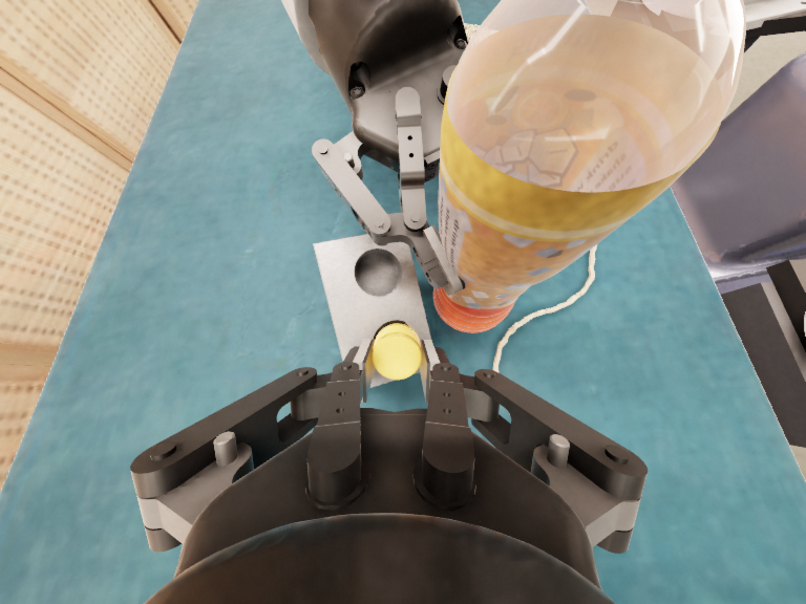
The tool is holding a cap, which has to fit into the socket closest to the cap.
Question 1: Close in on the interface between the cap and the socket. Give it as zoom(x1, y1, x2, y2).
zoom(330, 280, 440, 390)
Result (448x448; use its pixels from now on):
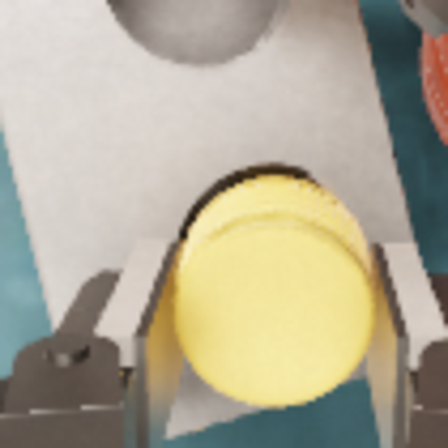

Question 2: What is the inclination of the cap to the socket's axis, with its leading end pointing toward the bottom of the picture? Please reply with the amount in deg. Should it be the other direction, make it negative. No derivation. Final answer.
-11

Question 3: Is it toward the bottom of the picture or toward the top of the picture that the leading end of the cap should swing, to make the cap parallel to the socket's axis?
Down

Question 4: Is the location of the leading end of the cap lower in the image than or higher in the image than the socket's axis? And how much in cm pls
Higher, 0.01 cm

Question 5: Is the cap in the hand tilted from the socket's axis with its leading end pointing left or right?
Right

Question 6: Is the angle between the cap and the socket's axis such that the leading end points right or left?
Right

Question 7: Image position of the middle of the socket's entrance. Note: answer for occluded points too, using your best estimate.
(271, 260)

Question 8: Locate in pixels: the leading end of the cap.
(275, 266)

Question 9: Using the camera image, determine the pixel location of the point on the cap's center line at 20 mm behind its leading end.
(274, 314)

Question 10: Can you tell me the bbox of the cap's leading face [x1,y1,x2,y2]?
[183, 177, 367, 353]

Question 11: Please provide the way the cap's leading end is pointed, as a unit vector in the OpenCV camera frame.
[-0.01, -0.17, 0.99]

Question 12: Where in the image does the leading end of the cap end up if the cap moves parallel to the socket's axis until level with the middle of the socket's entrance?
(267, 259)

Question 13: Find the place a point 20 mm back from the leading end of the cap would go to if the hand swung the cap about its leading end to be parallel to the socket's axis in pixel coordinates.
(303, 288)

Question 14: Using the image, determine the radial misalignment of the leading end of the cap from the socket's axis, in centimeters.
0.07 cm
